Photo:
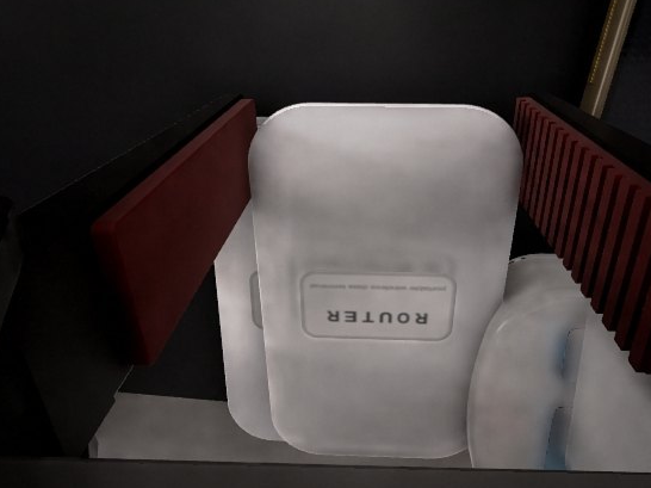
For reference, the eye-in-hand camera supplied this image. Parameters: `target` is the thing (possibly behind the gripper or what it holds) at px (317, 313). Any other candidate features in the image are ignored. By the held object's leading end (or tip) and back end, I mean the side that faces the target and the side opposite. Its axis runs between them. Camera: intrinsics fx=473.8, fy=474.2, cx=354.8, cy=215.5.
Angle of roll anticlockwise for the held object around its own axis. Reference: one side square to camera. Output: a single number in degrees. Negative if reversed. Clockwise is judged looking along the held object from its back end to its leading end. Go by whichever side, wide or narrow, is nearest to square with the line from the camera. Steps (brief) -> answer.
Across its leading end, its midline runs from (261, 306) to (499, 312)
Square to the camera, that would run from (262, 310) to (500, 309)
So it's rolled about 2° clockwise
Answer: -2
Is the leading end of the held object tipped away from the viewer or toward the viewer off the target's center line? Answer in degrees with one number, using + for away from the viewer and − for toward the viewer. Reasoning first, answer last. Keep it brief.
Leading end at (379, 309)
10 mm back along its center line: (380, 333)
If it were straight, that would be at (380, 331)
The difference has a component of 2.2 px away from the viewer
At about 3.43 px/mm, that's 2.2 / 3.43 = 0.6 mm
Its back end leans asin(0.6 / 10) = 3° that way, so its leading end points toward the viewer
Answer: -3
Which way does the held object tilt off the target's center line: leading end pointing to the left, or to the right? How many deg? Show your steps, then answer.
Leading end at (379, 309)
10 mm back along its center line: (380, 333)
If it were straight, that would be at (380, 331)
The difference has a component of 0.3 px to the right
At about 4.03 px/mm, that's 0.3 / 4.03 = 0.1 mm
Its back end leans asin(0.1 / 10) = 1° that way, so its leading end points to the left
Answer: left, 1°
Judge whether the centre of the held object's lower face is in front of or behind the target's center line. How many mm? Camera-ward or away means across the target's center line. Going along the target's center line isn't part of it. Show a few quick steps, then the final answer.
Leading end at (379, 309), target at (317, 313)
Gap along the axis ≈ 14.5 mm
Pushed straight on, it lands at (379, 283)
Its miss has a component of 35.9 px toward the viewer
Scale that way ≈ 2.91 px/mm
Offset = 35.9 / 2.91 = 12.3 mm
Answer: in front, 12.3 mm
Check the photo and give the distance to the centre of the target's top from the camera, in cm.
14.8 cm
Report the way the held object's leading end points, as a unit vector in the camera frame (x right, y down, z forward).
[0.04, -0.41, 0.91]
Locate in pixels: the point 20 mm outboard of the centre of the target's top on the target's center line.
(309, 354)
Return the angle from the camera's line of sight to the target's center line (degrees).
33°
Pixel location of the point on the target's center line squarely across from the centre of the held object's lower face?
(311, 341)
